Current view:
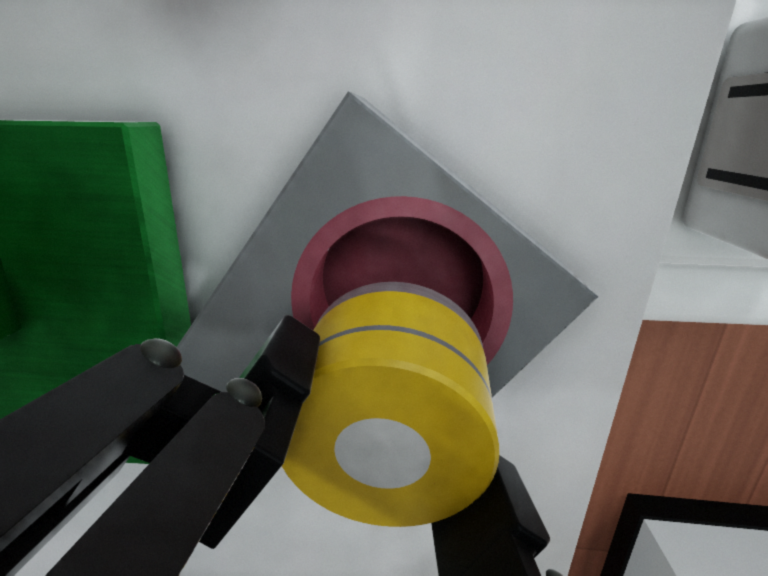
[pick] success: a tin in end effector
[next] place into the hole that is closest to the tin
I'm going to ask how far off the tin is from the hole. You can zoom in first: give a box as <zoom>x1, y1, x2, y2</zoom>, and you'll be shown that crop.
<zoom>140, 100, 570, 530</zoom>
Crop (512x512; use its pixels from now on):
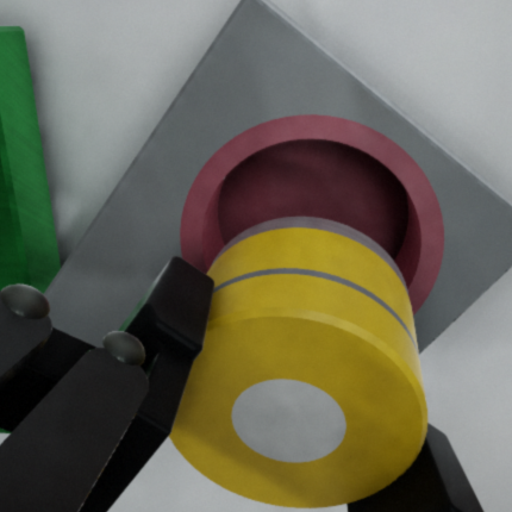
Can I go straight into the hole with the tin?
No. Tilt the tin's back end 3° to the right and 6° toward the viewer, pivoting on its leading end. Shift the tin 8.8 mm toward the viewer. Then push it straight in.
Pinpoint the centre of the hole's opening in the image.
(310, 247)
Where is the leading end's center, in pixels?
(305, 307)
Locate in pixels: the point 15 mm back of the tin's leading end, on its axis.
(296, 363)
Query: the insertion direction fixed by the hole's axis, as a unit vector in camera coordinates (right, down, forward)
[0.06, -0.35, 0.93]
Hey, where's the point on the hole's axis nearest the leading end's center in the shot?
(309, 264)
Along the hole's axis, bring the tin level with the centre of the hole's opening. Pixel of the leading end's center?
(306, 288)
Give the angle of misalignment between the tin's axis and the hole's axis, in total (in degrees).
7
